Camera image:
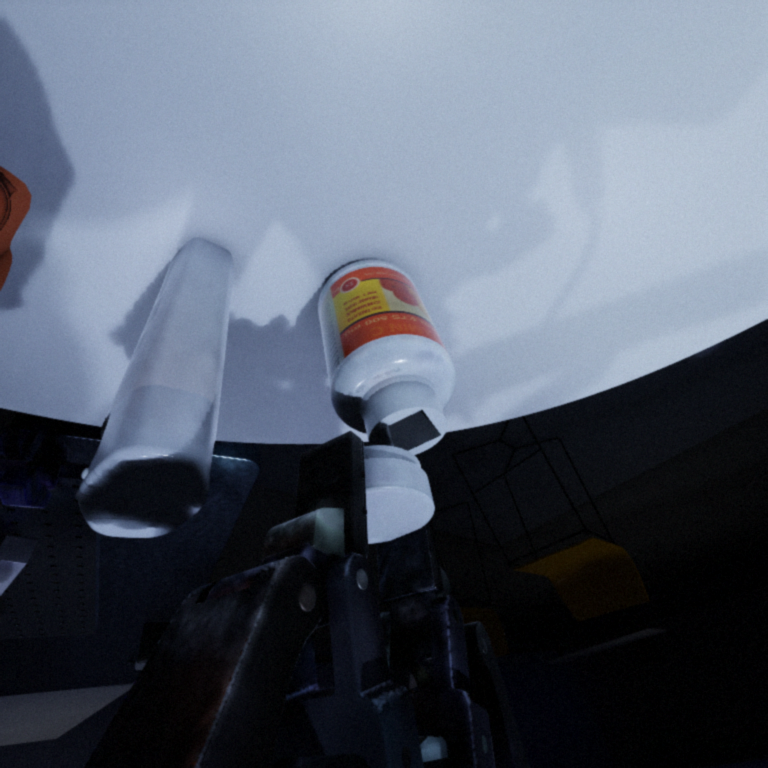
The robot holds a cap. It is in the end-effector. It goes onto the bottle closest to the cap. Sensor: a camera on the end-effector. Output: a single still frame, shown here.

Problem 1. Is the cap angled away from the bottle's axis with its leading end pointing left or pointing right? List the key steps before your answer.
Leading end at (371, 475)
10 mm back along its center line: (374, 501)
If it were straight, that would be at (376, 501)
The difference has a component of 2.2 px left
At about 2.92 px/mm, that's 2.2 / 2.92 = 0.8 mm
Its tail end leans asin(0.8 / 10) = 5° that way, so its leading end points right
=> right
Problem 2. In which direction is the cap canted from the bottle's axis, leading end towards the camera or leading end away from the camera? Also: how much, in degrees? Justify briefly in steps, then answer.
If it were straight, the cap would be seen about 60° from end-on
It's seen about 58° from end-on
Its tail end leans 60 - 58 = 2° towards the camera, so its leading end points away from the camera
=> 2 degrees away
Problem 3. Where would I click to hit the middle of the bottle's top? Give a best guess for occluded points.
(408, 434)
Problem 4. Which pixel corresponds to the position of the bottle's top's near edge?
(404, 409)
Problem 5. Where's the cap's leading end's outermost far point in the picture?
(379, 499)
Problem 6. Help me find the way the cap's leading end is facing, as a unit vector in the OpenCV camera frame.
[-0.13, -0.70, 0.71]
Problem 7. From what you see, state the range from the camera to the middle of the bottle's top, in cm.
14.8 cm
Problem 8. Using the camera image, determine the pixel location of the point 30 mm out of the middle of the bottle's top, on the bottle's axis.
(430, 504)
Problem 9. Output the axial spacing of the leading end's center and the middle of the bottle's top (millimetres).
14.9
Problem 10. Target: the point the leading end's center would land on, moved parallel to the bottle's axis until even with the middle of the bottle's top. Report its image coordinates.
(364, 442)
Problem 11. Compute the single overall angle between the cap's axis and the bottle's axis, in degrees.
5
